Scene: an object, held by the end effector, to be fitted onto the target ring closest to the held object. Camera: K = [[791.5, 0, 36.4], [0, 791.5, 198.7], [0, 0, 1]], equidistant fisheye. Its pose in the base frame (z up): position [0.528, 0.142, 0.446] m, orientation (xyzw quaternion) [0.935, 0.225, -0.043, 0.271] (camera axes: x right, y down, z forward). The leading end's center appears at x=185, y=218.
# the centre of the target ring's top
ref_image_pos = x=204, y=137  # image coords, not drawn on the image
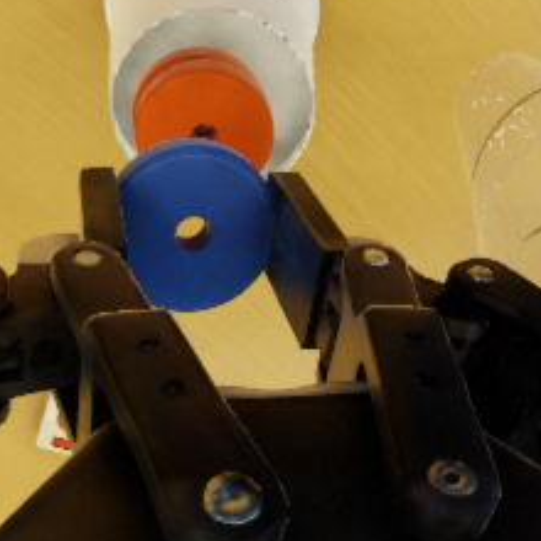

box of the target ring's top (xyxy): [134, 71, 274, 199]
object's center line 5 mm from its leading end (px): x=189, y=226
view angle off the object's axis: 22°
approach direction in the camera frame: [0.20, -0.49, 0.85]
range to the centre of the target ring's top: 21.0 cm
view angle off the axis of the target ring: 25°
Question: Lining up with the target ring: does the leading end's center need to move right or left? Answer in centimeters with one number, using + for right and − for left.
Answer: 0.3
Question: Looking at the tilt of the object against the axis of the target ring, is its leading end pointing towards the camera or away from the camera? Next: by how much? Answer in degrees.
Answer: 11° away
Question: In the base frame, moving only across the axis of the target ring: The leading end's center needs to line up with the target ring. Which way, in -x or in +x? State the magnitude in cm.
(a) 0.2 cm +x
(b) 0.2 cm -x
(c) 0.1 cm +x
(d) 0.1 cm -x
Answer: a
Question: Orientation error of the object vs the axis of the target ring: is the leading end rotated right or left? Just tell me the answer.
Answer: left
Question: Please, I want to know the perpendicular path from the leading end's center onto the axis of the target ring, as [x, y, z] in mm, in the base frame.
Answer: [2.4, 2.5, 0.0]
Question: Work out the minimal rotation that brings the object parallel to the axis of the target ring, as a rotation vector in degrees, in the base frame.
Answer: [15, -5, 0]
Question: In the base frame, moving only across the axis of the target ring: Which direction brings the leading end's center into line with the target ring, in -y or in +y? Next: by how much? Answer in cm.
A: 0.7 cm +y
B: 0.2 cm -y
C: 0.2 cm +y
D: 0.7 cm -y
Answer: C
